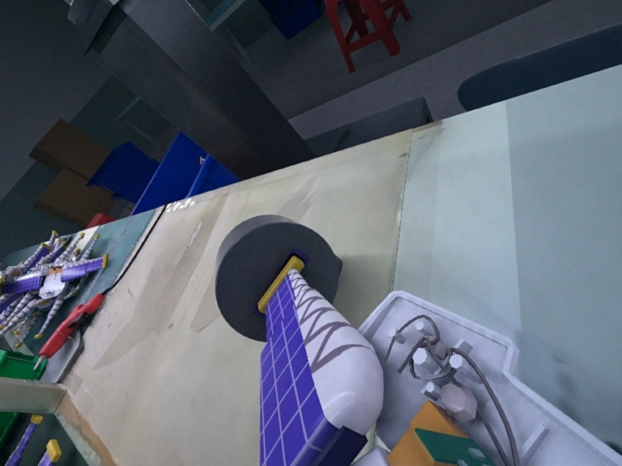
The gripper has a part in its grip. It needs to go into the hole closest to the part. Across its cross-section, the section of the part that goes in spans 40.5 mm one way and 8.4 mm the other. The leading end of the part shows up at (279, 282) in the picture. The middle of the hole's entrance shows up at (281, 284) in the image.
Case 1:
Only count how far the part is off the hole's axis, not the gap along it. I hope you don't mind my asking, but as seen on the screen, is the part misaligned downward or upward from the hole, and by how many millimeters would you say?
Upward, 3.2 mm
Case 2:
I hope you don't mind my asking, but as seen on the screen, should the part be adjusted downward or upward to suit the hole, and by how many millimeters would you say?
Downward, 3.2 mm
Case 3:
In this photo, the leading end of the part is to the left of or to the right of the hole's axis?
Left
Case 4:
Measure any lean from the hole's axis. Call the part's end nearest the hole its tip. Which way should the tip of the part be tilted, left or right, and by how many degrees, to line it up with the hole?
Left, 5.6 degrees
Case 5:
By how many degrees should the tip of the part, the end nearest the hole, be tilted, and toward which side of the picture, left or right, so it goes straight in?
5.6° to the left
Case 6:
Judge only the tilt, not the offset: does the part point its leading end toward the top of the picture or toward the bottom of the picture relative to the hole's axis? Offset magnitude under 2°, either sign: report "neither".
neither
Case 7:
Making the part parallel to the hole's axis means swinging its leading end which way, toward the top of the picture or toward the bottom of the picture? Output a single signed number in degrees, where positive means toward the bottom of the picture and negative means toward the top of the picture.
0.8
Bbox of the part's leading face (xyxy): [256, 254, 302, 309]
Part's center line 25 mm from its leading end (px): (284, 297)
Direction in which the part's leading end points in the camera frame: [-0.22, -0.19, 0.96]
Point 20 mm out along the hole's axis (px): (288, 295)
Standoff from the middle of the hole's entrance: 4.0 mm
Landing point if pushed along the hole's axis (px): (278, 280)
